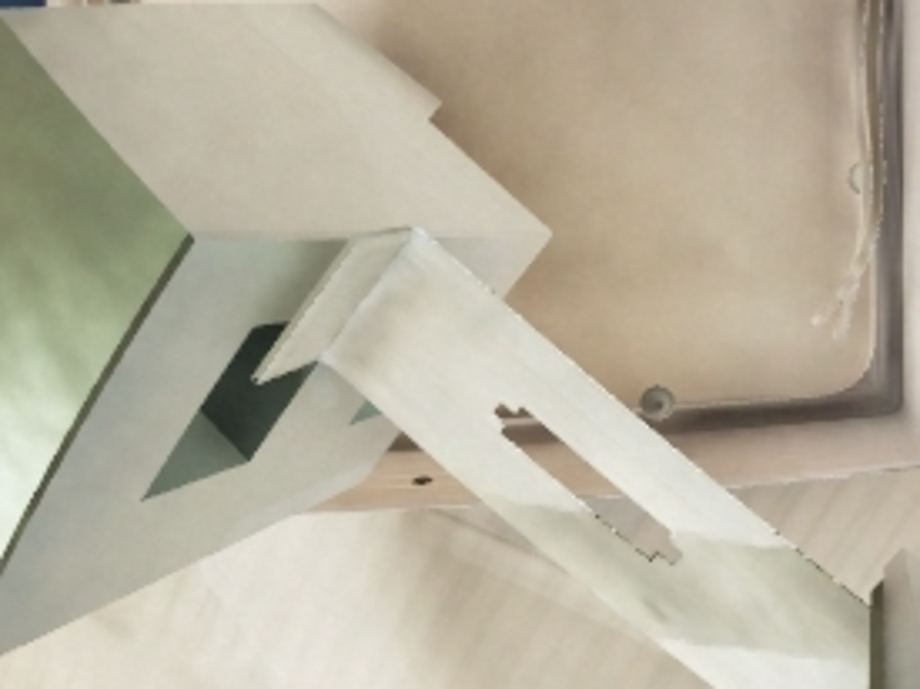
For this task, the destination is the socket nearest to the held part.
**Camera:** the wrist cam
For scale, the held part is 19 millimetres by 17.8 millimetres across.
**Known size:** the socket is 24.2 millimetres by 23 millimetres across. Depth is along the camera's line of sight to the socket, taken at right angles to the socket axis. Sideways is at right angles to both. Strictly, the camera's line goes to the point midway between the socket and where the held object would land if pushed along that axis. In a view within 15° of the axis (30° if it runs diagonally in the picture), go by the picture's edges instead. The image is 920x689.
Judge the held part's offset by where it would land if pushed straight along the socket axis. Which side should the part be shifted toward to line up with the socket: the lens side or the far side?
the far side

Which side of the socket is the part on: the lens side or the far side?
the lens side

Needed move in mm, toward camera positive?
-6.6 mm

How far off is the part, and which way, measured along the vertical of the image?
14.5 mm toward the top

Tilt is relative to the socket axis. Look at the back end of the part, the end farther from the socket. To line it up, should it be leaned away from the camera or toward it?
Toward it

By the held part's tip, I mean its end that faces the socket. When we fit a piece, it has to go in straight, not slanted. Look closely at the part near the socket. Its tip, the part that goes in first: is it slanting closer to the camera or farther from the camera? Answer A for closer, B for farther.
A
